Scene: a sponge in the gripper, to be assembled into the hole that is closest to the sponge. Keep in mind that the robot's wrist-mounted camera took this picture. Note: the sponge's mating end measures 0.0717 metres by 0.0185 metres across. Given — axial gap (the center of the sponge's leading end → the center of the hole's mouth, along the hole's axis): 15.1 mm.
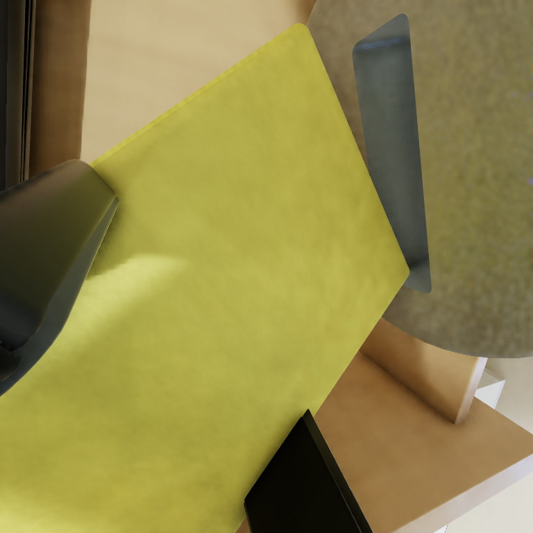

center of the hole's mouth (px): (393, 176)
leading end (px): (345, 176)
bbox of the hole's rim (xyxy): [350, 9, 433, 296]
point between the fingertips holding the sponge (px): (181, 335)
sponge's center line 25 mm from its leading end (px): (289, 236)
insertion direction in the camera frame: [0.87, -0.37, 0.32]
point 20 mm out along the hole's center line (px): (338, 196)
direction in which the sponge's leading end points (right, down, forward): [0.63, -0.69, 0.35]
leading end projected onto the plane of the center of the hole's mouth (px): (386, 161)
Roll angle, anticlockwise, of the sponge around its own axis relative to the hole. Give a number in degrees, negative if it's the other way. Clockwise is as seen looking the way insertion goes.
-1.3
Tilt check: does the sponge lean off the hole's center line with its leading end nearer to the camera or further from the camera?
further
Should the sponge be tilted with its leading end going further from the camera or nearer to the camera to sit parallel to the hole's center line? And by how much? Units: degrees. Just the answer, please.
nearer, 7.5°
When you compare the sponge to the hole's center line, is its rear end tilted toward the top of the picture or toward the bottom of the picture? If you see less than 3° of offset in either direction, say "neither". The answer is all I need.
down
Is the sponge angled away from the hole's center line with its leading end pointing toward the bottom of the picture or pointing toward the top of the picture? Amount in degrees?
up, 22.1°
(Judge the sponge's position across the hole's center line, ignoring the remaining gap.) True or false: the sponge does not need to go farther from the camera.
True
